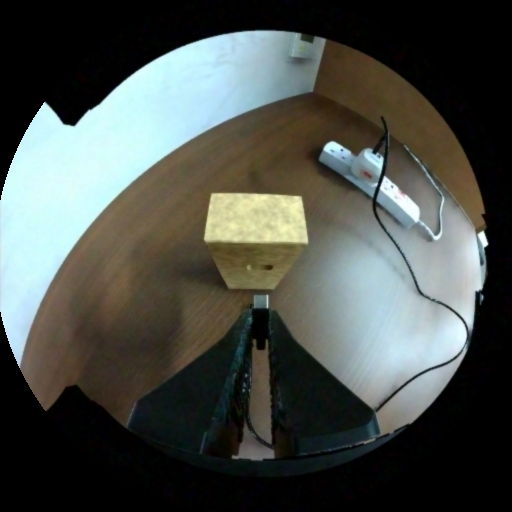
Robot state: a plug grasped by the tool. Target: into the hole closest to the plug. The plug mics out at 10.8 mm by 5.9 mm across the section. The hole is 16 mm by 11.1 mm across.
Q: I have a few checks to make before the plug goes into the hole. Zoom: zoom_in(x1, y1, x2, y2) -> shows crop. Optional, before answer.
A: zoom_in(190, 240, 320, 370)
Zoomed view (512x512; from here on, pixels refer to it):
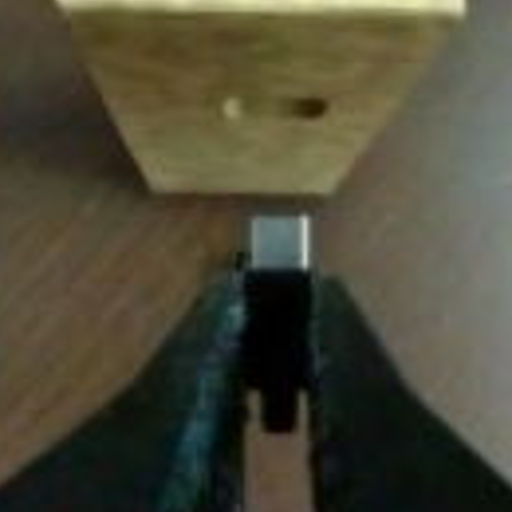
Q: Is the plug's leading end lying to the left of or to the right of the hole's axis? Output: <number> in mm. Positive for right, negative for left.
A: 0.7
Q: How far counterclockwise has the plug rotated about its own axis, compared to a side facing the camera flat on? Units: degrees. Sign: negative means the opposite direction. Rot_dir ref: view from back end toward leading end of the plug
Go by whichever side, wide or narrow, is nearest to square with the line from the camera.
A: -6.4
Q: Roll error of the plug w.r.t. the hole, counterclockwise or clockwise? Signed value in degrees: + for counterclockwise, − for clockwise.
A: -2.1
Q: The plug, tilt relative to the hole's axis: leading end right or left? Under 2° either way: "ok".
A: ok
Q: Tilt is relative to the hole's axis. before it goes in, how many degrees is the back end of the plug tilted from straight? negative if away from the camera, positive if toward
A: -5.6°
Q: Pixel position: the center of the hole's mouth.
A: (275, 108)
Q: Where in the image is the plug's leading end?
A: (280, 217)
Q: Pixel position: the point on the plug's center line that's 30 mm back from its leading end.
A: (279, 420)
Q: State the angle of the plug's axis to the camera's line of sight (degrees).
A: 86.9°
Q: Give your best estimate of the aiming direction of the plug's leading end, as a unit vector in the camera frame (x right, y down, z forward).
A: [0.01, -0.96, 0.27]
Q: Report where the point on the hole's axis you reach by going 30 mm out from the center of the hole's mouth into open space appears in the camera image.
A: (276, 303)
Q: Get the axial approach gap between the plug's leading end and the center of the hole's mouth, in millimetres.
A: 17.6 mm
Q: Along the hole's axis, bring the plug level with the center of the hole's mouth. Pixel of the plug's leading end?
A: (280, 101)
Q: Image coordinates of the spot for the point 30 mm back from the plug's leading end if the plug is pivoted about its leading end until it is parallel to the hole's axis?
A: (280, 424)
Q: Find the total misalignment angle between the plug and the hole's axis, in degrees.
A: 5.6°
